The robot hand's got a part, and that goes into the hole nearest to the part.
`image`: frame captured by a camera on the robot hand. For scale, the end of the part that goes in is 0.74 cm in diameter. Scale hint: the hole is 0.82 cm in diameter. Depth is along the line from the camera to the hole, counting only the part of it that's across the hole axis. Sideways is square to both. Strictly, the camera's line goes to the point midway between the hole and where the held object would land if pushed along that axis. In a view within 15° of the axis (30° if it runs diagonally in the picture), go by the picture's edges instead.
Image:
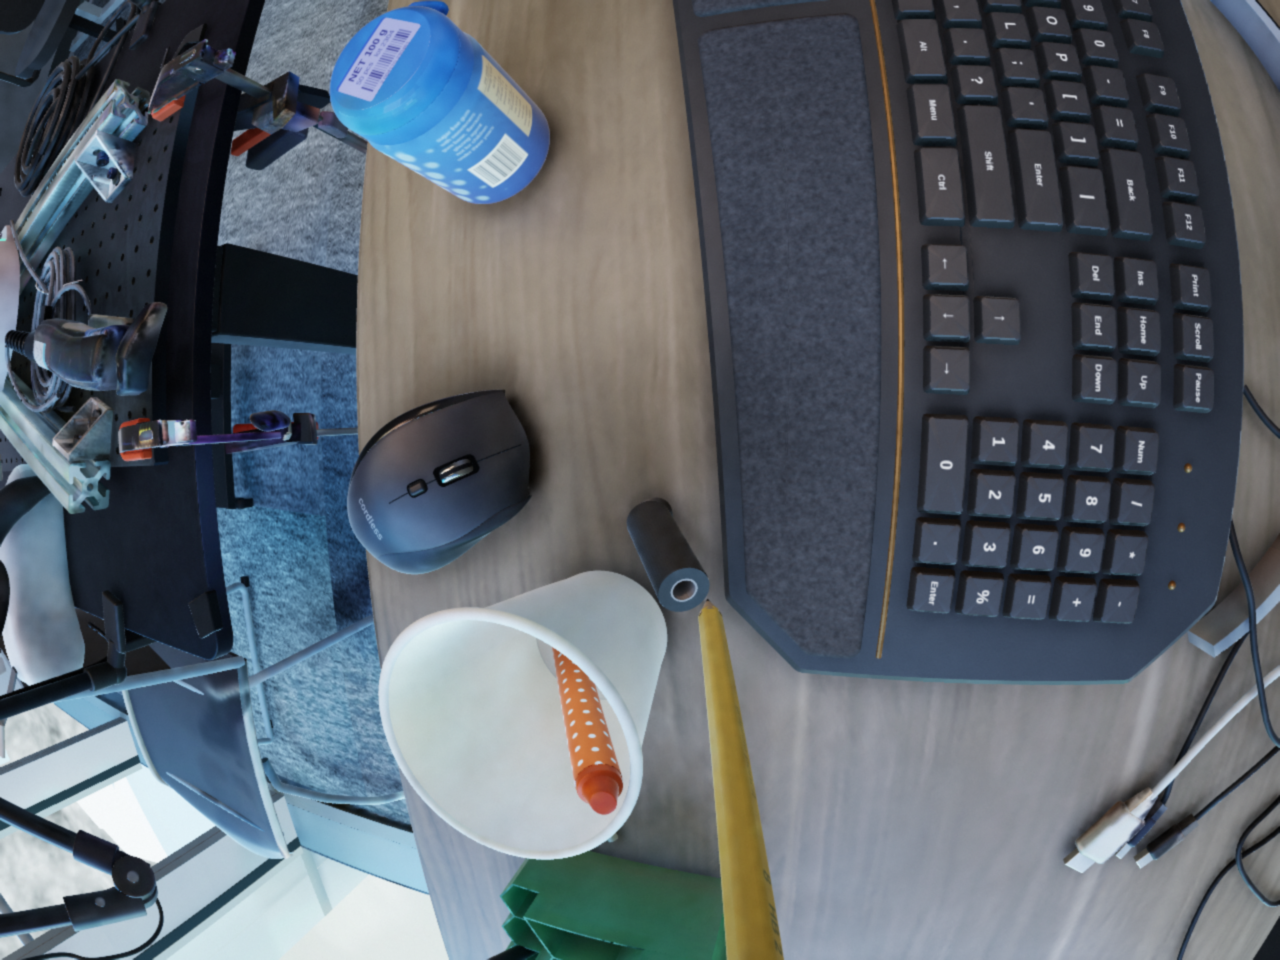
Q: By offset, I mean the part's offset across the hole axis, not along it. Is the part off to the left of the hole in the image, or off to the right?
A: It's off to the right.

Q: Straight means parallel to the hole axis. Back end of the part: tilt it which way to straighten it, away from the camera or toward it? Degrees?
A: Away from the camera, 22°

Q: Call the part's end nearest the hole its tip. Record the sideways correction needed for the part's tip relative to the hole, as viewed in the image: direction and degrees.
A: Left, 7°
